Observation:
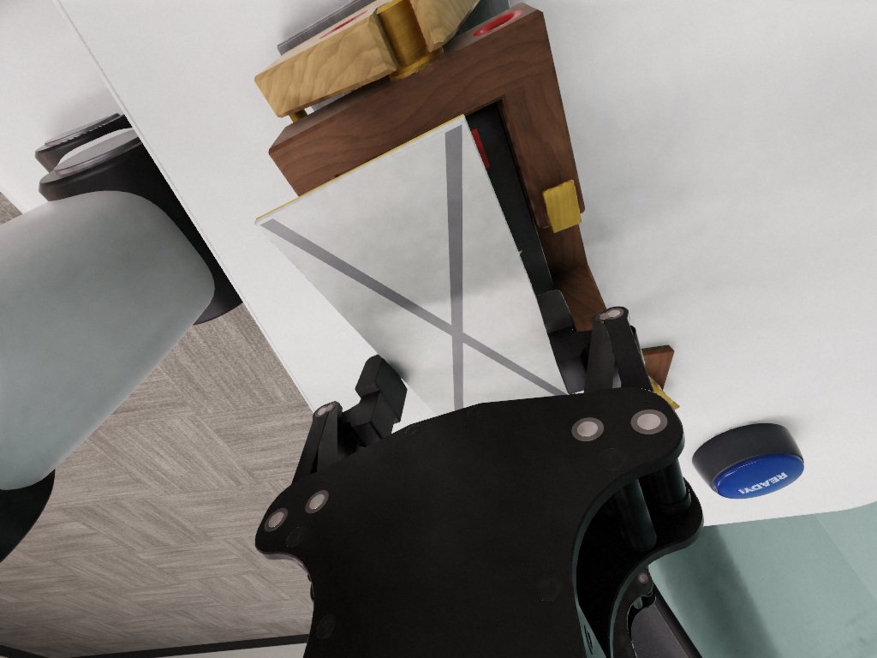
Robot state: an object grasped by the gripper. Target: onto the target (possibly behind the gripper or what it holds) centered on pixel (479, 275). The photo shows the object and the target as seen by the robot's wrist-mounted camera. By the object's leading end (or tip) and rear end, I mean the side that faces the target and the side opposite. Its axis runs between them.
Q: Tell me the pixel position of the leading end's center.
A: (456, 328)
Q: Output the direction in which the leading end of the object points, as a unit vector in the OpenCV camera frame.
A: [-0.08, -0.74, 0.67]
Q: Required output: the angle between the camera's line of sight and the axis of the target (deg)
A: 35.4
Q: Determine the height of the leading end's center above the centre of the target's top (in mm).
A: 43.4
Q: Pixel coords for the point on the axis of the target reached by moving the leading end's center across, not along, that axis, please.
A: (493, 345)
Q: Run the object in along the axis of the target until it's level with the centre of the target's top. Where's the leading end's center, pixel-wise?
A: (448, 258)
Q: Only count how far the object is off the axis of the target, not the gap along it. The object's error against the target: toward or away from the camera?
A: Toward
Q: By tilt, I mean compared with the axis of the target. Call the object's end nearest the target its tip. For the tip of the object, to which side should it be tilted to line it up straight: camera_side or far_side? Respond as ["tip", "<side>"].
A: ["tip", "far_side"]
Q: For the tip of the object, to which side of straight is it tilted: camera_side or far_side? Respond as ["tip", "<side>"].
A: ["tip", "camera_side"]
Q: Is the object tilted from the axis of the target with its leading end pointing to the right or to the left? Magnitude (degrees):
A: 1.2° left
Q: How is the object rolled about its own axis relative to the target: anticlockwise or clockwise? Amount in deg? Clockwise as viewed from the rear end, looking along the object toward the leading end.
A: 1.4° anticlockwise
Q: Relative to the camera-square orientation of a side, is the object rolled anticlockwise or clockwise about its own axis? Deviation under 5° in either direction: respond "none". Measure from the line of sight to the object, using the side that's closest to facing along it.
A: anticlockwise
